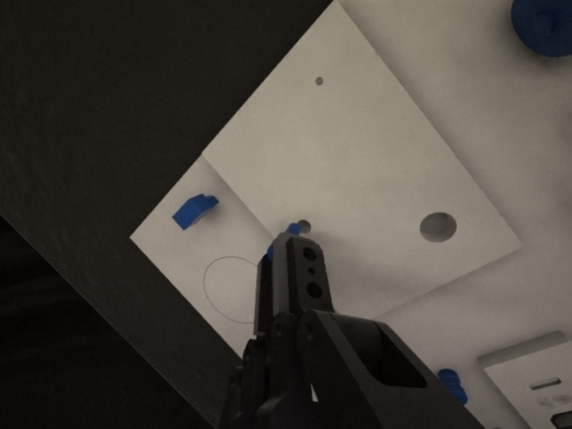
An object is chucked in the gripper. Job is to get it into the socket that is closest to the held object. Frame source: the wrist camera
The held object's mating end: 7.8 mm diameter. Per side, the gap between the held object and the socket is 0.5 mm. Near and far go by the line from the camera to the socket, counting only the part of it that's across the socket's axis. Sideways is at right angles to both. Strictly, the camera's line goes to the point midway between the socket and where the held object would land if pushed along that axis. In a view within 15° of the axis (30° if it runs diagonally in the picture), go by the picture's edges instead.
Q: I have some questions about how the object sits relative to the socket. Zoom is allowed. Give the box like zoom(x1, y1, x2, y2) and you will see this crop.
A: zoom(250, 170, 350, 270)
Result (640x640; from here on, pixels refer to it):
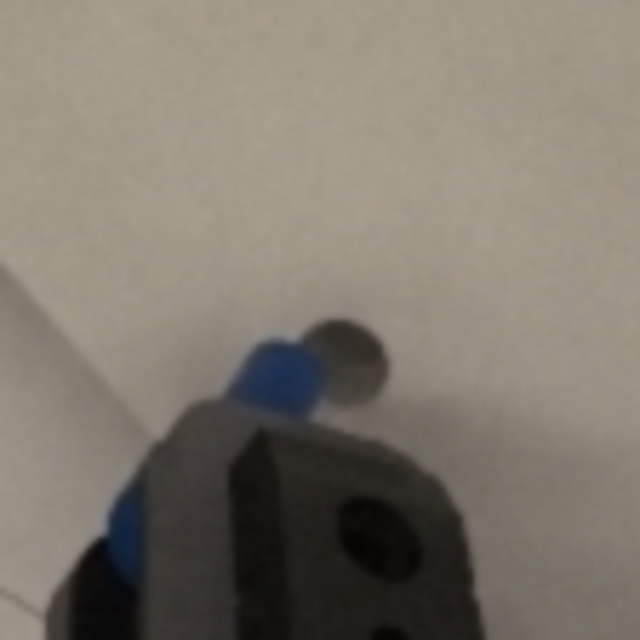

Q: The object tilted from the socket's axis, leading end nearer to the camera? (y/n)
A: Yes

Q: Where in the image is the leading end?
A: (285, 374)

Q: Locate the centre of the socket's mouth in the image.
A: (340, 365)

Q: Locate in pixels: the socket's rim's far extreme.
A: (319, 402)

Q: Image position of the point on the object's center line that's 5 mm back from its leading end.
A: (268, 403)

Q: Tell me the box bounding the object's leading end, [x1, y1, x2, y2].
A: [244, 336, 327, 412]

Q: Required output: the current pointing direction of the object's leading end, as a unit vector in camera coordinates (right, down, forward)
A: [0.33, -0.45, 0.83]

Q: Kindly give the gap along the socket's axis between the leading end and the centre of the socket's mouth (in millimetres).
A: 9 mm

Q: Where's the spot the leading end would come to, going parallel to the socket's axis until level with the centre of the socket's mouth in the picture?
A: (306, 340)

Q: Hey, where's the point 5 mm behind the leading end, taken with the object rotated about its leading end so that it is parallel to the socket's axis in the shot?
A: (273, 395)

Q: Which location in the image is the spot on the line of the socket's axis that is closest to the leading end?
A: (321, 401)

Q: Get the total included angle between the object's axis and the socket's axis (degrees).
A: 11°
